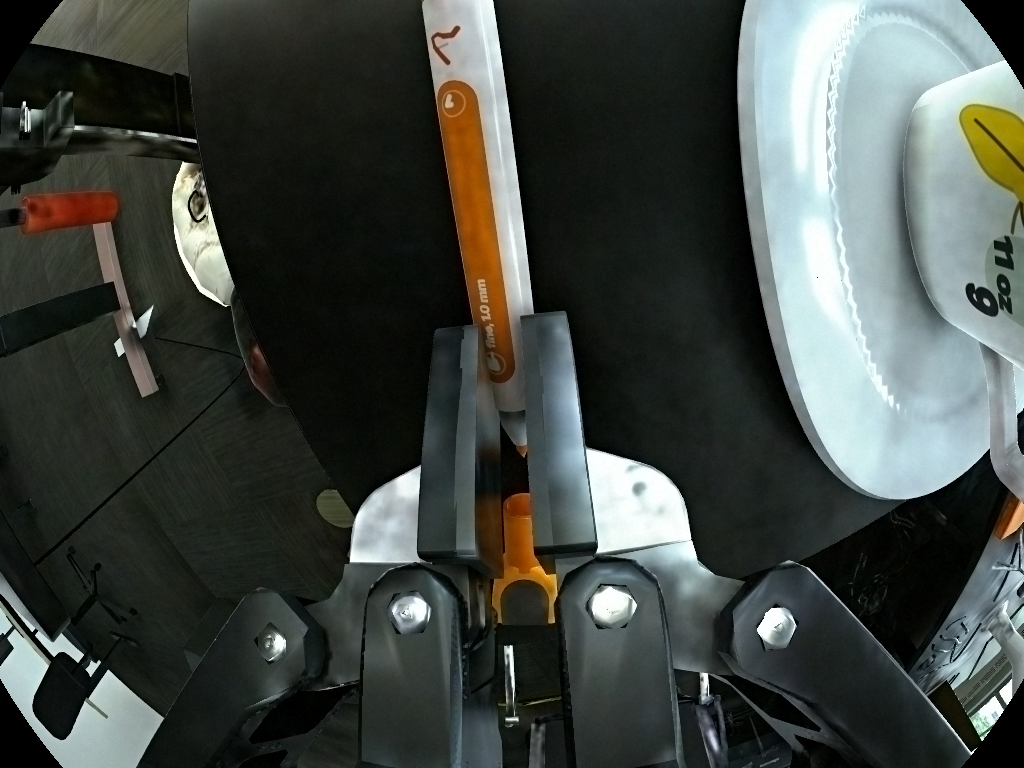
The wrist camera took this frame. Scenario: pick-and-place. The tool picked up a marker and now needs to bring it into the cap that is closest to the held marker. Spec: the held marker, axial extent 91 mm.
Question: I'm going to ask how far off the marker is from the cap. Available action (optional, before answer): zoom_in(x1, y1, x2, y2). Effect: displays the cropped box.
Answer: zoom_in(340, 290, 670, 620)
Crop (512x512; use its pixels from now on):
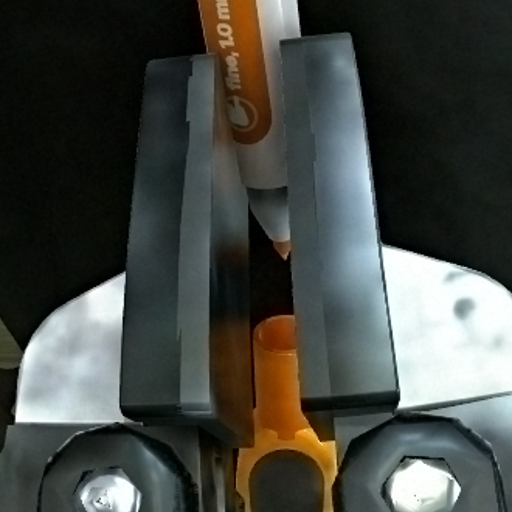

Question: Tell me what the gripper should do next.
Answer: Swing the marker's rear end 5° to the right and 11° further from the camera, pivoting on its leading end. Move the marker 4.3 mm further from the camera. Then guide it straight in.

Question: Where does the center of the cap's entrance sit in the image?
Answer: (285, 333)

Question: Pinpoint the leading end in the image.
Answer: (285, 260)

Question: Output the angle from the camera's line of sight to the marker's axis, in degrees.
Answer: 48

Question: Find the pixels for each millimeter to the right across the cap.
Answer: 6.4

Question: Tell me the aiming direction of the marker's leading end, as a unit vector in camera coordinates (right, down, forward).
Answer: [0.13, 0.84, 0.52]

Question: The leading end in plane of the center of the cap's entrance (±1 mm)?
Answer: no

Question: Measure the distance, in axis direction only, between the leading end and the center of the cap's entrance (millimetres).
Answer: 16.0

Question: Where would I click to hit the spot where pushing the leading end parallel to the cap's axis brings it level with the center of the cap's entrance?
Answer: (286, 350)
